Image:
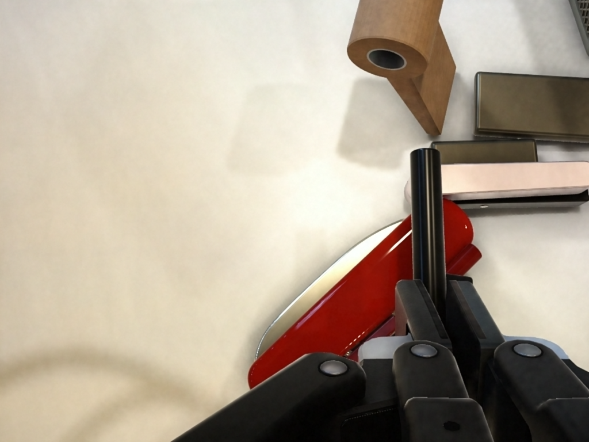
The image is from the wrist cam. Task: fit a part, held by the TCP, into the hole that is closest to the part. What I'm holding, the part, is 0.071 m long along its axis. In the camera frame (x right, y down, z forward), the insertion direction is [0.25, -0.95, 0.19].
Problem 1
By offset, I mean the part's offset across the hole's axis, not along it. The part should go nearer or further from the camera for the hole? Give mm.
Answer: Nearer, 7 mm.
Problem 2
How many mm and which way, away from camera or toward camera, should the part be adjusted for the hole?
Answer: 7 mm toward the camera.
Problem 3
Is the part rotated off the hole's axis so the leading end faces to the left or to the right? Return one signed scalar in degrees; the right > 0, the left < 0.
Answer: -14
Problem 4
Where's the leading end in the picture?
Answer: (425, 152)
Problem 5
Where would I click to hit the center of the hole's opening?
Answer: (386, 59)
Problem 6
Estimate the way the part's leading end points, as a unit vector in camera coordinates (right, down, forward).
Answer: [0.02, -0.97, 0.23]
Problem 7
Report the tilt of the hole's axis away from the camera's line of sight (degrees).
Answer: 63°
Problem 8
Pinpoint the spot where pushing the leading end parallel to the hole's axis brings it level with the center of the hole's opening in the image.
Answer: (441, 81)
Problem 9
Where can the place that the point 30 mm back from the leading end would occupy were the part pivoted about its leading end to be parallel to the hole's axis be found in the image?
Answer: (402, 253)
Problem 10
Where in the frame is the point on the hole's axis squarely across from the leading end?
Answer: (368, 131)
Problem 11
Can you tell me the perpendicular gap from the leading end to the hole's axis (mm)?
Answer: 18 mm
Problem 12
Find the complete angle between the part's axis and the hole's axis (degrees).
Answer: 14°
